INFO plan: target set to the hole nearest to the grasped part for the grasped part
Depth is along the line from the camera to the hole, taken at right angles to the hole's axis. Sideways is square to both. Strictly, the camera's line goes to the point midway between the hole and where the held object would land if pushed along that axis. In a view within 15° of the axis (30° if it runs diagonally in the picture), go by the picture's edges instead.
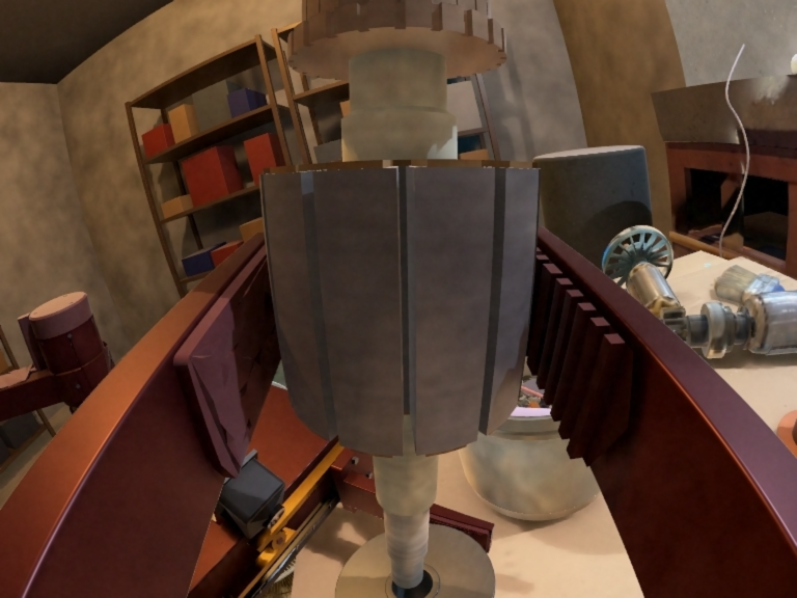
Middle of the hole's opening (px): (412, 584)
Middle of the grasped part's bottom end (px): (407, 577)
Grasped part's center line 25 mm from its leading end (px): (406, 537)
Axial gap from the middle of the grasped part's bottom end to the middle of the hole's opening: 5.7 mm
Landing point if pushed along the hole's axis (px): (411, 584)

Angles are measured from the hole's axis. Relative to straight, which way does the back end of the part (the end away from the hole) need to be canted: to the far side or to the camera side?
Far side
